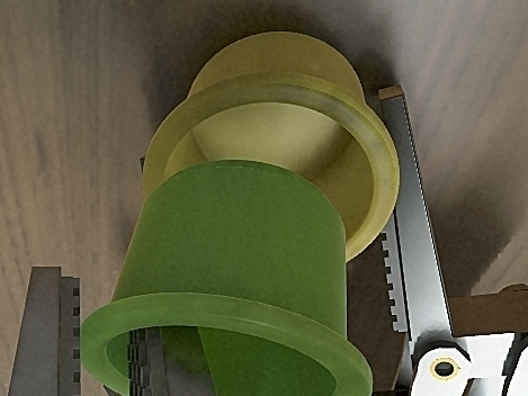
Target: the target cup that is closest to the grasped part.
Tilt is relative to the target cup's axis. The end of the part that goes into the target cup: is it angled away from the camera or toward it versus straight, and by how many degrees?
Toward the camera, 13°

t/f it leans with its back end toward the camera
false

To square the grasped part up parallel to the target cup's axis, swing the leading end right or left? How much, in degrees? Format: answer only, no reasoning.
1° left

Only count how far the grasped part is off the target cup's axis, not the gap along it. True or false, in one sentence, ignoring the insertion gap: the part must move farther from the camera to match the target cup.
True, it must move farther from the camera.
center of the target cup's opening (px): (263, 198)
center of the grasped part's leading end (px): (240, 222)
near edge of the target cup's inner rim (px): (276, 103)
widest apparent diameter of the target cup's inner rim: 212 px
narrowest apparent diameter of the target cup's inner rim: 166 px

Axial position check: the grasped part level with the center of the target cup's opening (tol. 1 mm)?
no
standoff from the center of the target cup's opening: 15 mm
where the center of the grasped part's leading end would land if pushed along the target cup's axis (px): (246, 177)
